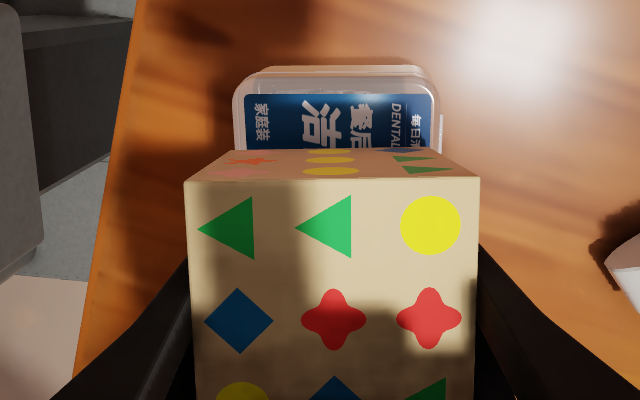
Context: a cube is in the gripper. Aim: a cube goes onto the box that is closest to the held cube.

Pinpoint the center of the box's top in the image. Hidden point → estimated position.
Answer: (335, 229)
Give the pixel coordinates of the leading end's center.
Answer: (330, 245)
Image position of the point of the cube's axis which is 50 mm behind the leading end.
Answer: (333, 310)
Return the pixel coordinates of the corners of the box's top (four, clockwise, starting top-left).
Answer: (228, 78), (441, 77), (428, 362), (247, 354)
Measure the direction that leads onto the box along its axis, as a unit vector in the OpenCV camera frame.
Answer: [0.11, -0.33, 0.94]
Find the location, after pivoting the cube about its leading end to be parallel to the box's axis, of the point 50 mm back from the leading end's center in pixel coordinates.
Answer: (307, 342)
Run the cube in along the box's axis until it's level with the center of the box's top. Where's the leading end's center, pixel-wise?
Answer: (333, 232)
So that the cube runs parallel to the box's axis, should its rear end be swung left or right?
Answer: Left
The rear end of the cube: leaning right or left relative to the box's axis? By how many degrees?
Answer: Right, 4 deg
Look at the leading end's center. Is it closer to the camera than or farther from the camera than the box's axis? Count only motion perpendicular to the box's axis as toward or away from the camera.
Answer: Farther
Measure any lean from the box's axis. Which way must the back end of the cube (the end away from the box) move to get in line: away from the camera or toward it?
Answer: Away from the camera
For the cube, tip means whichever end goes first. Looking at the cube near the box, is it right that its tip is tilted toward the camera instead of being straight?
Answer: No
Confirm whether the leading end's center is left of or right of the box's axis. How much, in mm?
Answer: 0 mm
